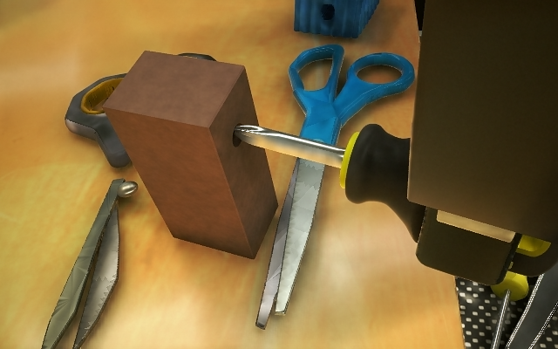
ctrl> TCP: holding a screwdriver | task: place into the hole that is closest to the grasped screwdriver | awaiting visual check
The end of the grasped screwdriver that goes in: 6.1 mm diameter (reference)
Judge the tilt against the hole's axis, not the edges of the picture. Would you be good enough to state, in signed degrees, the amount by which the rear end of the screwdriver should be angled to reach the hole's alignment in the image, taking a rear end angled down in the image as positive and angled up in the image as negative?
-3.6°

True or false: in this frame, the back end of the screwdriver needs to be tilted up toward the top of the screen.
True

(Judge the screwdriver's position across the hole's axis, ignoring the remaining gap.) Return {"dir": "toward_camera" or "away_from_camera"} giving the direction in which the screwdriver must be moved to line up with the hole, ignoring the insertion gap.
{"dir": "away_from_camera"}

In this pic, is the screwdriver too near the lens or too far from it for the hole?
Too near

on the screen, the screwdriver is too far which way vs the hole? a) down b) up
b
